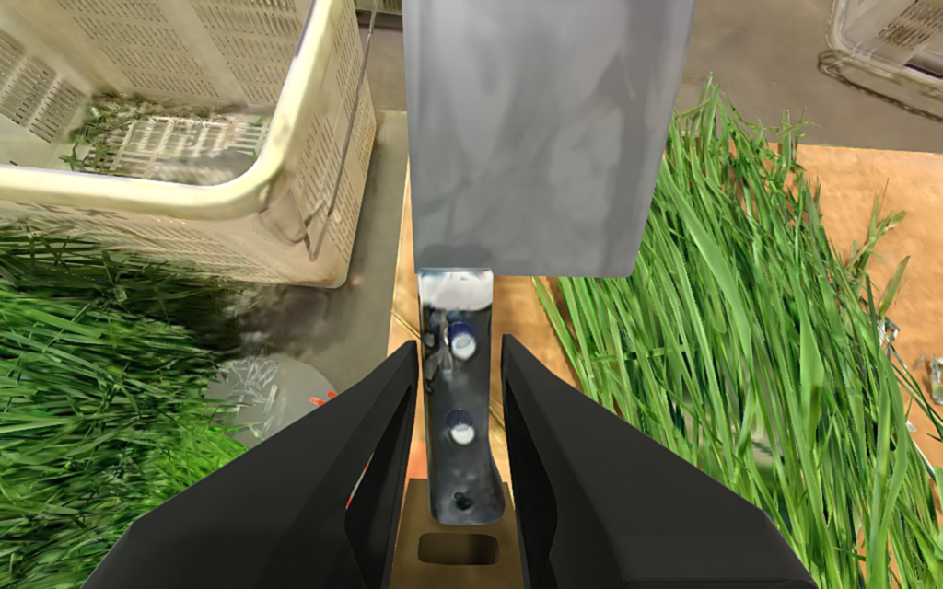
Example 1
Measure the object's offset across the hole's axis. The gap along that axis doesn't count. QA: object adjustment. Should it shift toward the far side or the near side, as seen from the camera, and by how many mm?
Near side, 2.0 mm

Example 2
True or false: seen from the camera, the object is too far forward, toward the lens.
False

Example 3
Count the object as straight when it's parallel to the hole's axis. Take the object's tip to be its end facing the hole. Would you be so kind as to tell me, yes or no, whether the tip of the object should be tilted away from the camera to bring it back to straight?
No

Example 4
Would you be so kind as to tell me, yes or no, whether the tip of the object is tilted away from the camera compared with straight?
Yes
